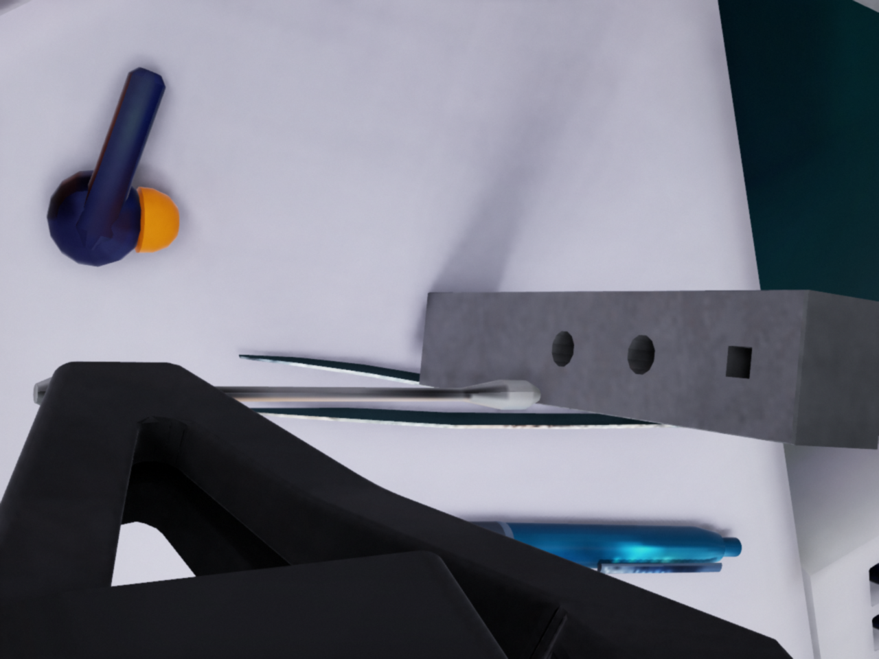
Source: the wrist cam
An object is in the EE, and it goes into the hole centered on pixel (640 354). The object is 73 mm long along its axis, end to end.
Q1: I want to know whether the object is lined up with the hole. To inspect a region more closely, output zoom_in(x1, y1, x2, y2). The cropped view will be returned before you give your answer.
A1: zoom_in(340, 170, 740, 570)
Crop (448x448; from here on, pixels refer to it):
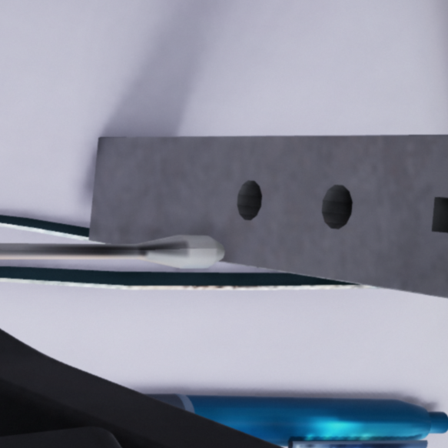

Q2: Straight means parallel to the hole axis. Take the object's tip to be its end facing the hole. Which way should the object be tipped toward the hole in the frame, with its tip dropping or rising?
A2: dropping

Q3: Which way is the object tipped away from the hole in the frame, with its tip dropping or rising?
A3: rising

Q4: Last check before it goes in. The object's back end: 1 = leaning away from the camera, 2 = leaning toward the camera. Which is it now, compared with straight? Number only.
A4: 2

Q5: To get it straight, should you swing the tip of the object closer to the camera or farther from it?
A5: closer

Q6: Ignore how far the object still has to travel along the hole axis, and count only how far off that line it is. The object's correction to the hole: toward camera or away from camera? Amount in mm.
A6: Toward camera, 6 mm.

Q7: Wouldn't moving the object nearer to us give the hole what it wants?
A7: Yes
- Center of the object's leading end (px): (219, 251)
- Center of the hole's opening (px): (336, 206)
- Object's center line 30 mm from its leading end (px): (30, 251)
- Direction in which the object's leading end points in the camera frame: [0.82, 0.04, 0.57]
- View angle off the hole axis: 49°
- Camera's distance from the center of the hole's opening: 15.9 cm
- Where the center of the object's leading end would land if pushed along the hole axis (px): (305, 258)
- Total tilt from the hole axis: 5°
